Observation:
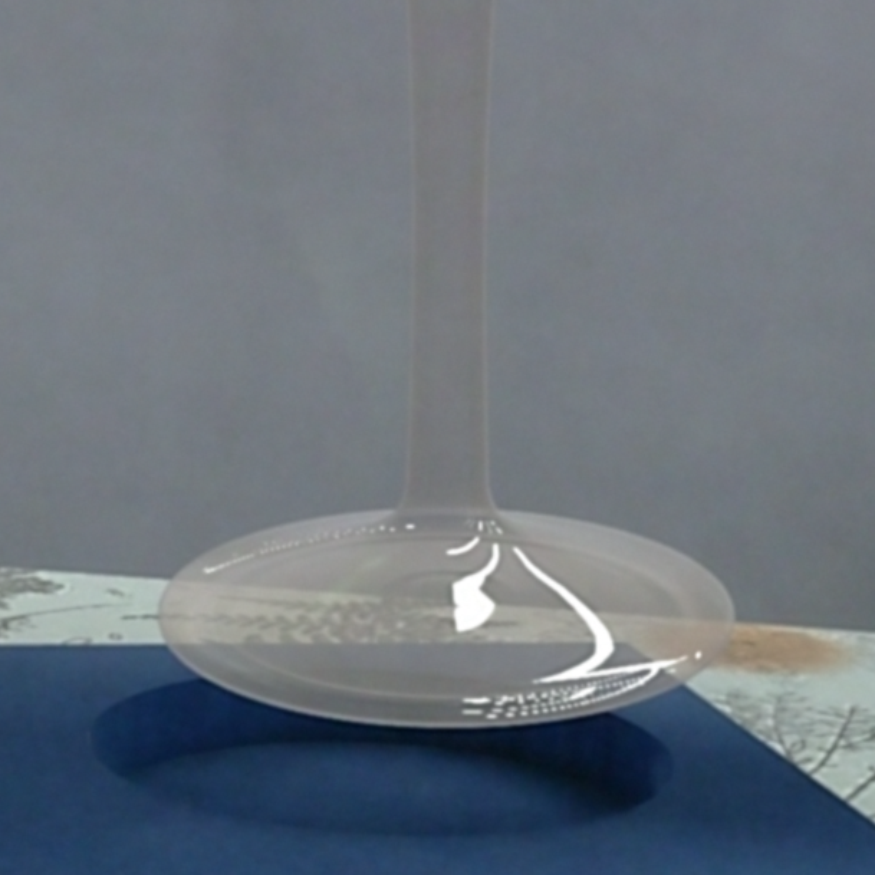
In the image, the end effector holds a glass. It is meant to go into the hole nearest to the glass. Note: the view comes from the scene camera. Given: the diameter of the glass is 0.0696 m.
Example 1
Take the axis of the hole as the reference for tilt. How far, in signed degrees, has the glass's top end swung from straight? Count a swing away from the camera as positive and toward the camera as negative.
-8°
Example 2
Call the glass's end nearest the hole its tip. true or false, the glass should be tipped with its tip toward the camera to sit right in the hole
true
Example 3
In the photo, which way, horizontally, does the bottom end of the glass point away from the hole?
Right
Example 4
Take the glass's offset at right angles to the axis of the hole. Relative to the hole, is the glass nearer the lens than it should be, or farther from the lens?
Farther
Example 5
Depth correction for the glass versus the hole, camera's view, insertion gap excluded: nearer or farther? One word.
nearer
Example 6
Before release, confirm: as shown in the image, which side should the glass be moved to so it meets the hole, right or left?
Left
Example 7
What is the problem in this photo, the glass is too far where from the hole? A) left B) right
B
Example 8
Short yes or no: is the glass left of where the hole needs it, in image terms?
No
